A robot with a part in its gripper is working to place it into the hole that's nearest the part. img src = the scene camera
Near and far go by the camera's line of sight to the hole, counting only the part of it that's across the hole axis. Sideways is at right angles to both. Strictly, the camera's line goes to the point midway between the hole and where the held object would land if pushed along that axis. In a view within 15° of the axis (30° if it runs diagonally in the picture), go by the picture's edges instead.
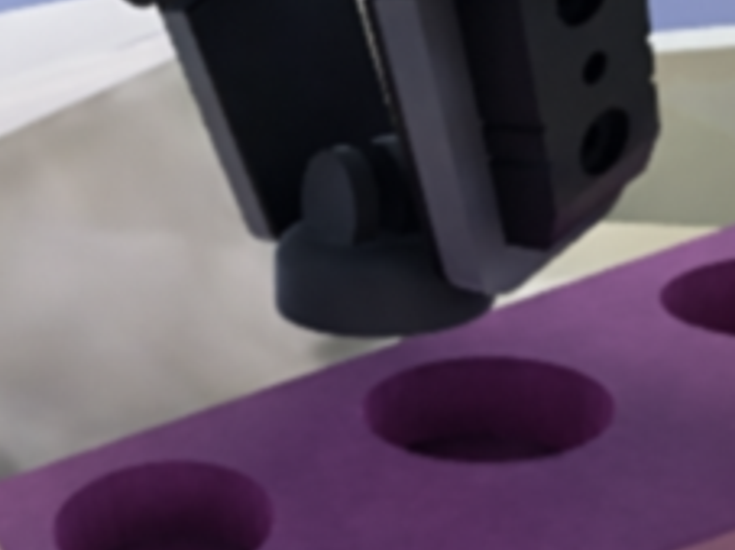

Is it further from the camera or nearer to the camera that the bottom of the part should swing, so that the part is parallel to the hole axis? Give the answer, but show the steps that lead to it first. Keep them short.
Bottom at (380, 302)
20 mm back along its center line: (387, 145)
If it were straight, that would be at (375, 149)
The difference has a component of 2.4 px further from the camera
At about 2.29 px/mm, that's 2.4 / 2.29 = 1.0 mm
Its upper end leans asin(1.0 / 20) = 3° that way, so its bottom points nearer to the camera
So: Further

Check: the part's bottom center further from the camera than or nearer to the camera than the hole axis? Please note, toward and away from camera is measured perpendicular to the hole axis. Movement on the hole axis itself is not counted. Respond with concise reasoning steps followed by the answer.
Bottom at (380, 302), hole at (480, 405)
Gap along the axis ≈ 12.6 mm
Pushed straight in, it lands at (382, 387)
Its miss has a component of 24.8 px further from the camera
Scale that way ≈ 3.44 px/mm
Offset = 24.8 / 3.44 = 7.2 mm
So: Further

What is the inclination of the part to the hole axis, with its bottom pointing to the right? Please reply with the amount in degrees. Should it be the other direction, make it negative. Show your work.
Bottom at (380, 302)
20 mm back along its center line: (387, 145)
If it were straight, that would be at (375, 149)
The difference has a component of 12.4 px to the right
At about 9.09 px/mm, that's 12.4 / 9.09 = 1.4 mm
Its upper end leans asin(1.4 / 20) = 4° that way, so its bottom points to the left
So: -4

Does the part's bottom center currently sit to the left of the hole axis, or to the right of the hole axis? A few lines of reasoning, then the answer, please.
Bottom at (380, 302), hole at (480, 405)
Gap along the axis ≈ 12.6 mm
Pushed straight in, it lands at (382, 387)
Its miss has a component of 97.7 px to the left
Scale that way ≈ 8.38 px/mm
Offset = 97.7 / 8.38 = 11.7 mm
So: Left
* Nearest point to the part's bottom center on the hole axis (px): (482, 314)
